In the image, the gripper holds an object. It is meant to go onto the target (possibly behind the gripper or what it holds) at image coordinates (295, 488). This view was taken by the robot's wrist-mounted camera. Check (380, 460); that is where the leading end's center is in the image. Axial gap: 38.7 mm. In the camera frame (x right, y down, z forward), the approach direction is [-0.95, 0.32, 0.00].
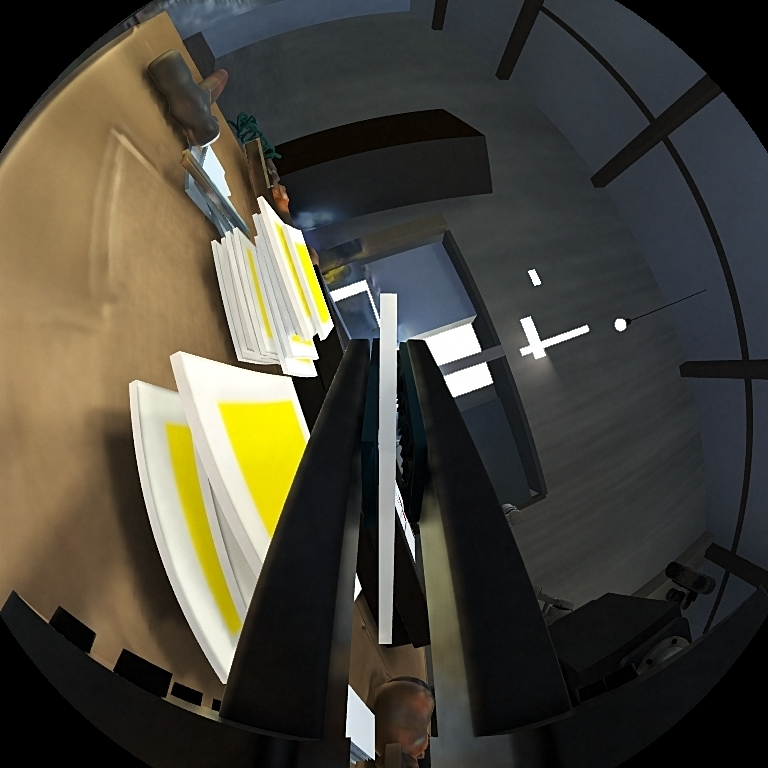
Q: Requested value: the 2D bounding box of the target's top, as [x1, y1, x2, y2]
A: [180, 352, 352, 671]
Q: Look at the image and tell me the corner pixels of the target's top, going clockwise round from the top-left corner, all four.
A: (180, 352), (289, 370), (352, 540), (324, 671)
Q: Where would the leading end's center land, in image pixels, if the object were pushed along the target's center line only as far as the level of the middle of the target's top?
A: (294, 486)
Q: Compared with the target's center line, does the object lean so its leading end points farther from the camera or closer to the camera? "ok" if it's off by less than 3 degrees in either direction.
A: Closer
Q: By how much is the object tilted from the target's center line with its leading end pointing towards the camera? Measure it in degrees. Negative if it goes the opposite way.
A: 5
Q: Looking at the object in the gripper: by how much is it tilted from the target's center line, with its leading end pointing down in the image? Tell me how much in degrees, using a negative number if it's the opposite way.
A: -19
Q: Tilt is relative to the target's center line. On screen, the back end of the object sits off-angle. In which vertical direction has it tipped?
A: Down
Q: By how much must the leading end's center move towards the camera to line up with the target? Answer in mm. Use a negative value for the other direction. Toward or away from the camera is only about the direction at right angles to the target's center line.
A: -1.0
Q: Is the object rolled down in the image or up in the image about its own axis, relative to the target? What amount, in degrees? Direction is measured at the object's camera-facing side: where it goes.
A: 2 degrees down
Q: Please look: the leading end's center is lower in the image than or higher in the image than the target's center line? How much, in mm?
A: 0.7 mm higher
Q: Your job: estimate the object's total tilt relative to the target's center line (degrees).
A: 19
